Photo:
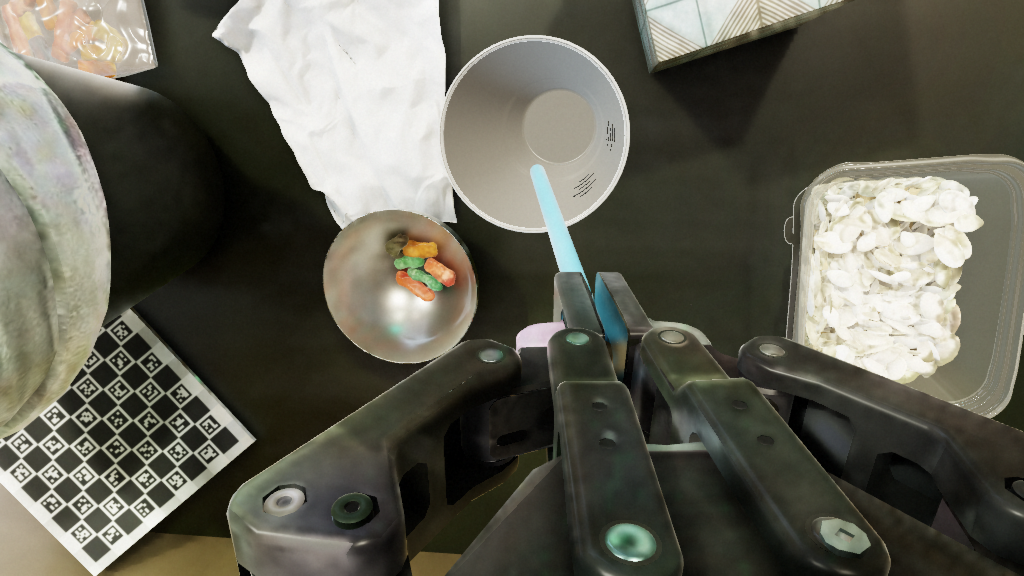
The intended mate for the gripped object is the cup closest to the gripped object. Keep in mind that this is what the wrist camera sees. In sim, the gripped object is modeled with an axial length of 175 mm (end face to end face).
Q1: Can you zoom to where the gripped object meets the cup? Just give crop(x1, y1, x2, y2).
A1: crop(350, 0, 810, 460)
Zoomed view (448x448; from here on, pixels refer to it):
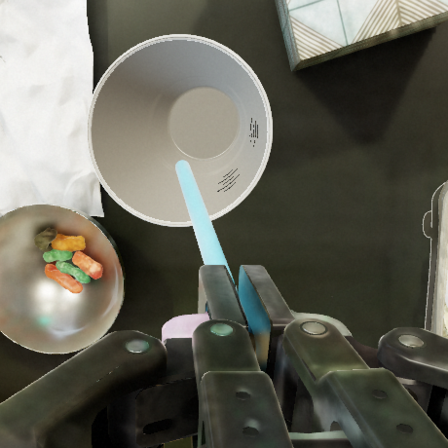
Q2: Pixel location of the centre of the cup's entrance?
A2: (176,134)
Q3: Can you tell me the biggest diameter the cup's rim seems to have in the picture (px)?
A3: 184 px
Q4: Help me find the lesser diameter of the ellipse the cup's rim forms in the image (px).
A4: 178 px
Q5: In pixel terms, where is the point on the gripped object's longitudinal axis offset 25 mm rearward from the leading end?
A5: (187,181)
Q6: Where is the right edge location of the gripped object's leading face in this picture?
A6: (189,166)
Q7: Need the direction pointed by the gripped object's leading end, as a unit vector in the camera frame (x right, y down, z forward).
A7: [-0.06, -0.45, 0.89]
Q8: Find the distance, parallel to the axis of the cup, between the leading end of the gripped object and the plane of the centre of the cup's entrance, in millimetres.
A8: Hard to tell when looking along the axis: roughly 1 to 34 mm. A look from the side would help.
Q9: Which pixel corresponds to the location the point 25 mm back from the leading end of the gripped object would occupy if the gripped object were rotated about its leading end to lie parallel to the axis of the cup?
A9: (175,171)
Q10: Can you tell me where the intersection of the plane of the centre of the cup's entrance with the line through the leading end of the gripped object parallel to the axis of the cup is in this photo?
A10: (186,163)
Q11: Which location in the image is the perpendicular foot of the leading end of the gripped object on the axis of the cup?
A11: (171,136)
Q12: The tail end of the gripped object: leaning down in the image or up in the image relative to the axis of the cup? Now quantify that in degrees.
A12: Down, 10.5 deg
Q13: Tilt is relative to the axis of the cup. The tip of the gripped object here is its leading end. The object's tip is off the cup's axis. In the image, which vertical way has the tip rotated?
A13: Up
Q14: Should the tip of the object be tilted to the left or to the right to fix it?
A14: The tip should be tilted to the right.
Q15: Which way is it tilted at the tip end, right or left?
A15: left
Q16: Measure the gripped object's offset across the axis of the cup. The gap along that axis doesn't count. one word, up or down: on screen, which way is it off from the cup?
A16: down
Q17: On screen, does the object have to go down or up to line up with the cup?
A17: Up
